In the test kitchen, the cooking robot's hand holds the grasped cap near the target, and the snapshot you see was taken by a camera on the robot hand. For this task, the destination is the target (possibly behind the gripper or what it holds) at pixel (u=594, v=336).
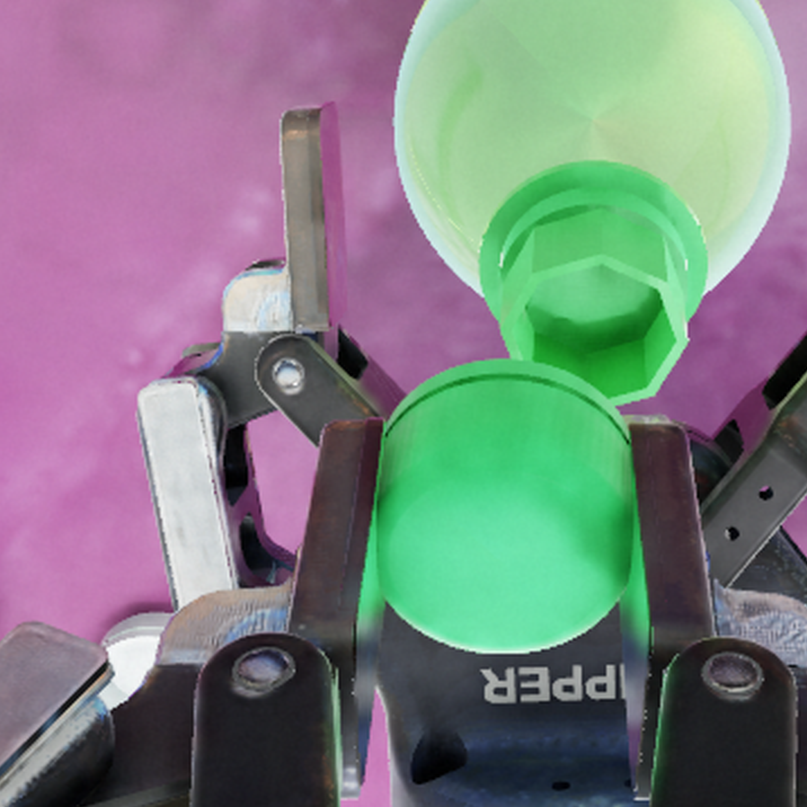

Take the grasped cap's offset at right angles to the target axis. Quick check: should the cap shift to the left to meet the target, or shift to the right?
It should shift to the right.
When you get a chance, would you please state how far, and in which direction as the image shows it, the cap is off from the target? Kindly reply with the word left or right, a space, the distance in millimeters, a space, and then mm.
left 10.1 mm
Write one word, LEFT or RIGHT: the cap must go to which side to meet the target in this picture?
RIGHT
